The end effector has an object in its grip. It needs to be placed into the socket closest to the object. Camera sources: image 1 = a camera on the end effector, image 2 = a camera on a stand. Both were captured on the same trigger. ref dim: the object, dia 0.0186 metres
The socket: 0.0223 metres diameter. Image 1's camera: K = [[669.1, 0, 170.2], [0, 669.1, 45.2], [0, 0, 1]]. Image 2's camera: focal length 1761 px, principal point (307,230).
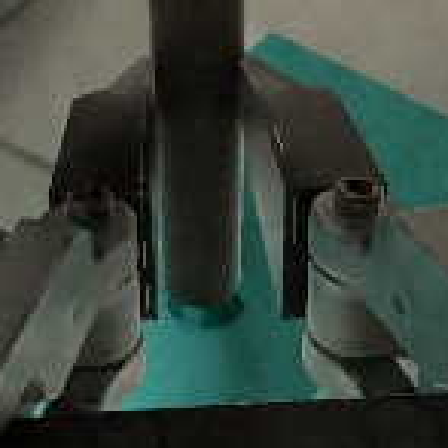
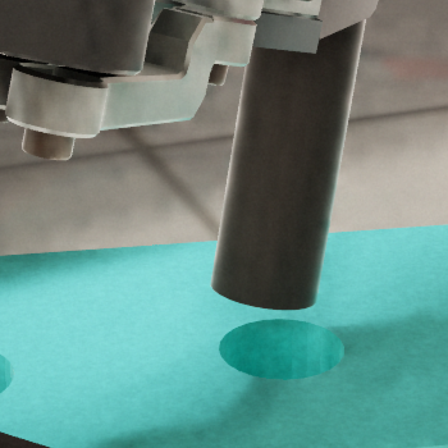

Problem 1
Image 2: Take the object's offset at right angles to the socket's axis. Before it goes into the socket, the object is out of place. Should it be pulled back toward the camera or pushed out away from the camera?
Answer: Pushed out
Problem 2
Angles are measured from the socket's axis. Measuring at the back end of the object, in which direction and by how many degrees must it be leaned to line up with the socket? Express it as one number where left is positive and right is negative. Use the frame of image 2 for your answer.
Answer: +8°
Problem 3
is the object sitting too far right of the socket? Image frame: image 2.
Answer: no
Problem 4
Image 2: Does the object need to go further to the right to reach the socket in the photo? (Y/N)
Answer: Y
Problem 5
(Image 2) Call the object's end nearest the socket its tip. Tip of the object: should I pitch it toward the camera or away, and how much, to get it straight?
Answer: Away, 10°
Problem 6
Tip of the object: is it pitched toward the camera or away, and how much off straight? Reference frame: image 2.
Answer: Toward, 10°
